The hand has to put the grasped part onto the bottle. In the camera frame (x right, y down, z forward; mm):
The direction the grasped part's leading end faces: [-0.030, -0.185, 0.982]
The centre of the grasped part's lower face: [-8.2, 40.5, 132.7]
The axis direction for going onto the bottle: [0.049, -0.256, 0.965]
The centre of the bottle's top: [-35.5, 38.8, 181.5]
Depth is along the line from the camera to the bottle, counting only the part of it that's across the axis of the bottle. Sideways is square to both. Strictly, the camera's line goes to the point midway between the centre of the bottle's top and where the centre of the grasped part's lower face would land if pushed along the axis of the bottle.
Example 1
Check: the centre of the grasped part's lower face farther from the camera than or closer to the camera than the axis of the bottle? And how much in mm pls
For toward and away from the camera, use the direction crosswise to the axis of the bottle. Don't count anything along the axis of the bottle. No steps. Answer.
closer, 20.3 mm
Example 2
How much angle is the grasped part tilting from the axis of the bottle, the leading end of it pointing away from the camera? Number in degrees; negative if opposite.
+5.5
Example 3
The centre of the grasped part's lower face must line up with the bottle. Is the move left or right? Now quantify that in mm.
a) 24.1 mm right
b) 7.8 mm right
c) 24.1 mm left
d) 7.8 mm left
c
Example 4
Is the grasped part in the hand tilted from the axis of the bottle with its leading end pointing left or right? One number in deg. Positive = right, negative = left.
-2.8
